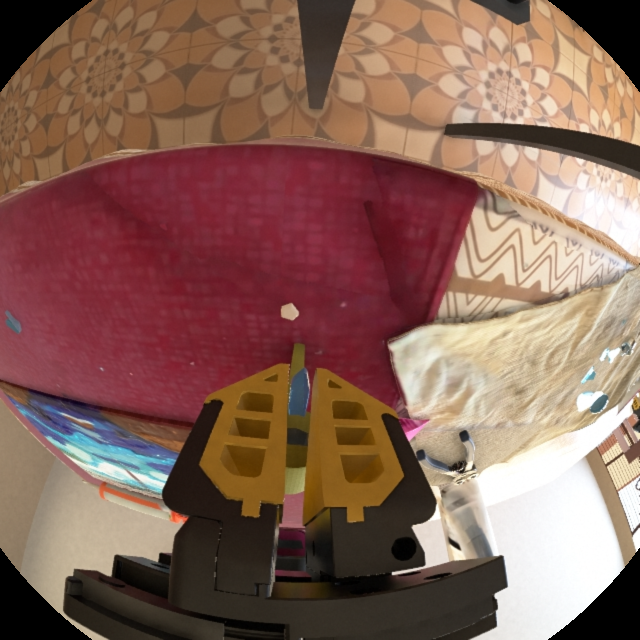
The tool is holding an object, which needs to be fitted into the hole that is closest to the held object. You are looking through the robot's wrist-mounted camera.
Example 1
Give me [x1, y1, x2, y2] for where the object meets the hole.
[250, 350, 350, 450]
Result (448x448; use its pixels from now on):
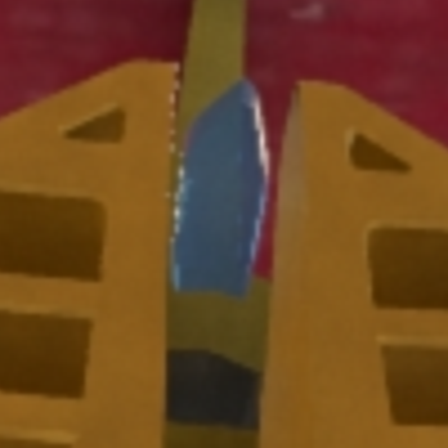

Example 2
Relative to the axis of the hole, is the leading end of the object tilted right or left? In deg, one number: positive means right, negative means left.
1

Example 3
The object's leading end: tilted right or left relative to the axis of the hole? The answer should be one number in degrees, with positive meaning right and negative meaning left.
1

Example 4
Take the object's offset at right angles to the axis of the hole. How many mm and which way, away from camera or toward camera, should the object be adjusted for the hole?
9 mm toward the camera.

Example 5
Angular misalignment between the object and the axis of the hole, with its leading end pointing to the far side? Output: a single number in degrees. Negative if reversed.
2

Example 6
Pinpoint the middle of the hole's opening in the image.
(194, 386)

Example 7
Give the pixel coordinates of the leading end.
(210, 283)

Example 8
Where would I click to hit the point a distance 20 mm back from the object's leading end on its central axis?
(225, 172)

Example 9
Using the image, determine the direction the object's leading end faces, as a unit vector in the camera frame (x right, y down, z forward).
[-0.13, 0.78, 0.61]

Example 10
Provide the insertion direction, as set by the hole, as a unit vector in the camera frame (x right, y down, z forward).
[-0.15, 0.80, 0.59]

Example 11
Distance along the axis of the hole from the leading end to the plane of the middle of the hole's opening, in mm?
7 mm

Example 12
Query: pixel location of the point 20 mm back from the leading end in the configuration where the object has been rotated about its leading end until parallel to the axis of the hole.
(228, 168)

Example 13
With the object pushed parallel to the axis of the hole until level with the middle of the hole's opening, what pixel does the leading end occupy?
(205, 315)

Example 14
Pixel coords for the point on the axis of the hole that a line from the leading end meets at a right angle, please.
(199, 356)
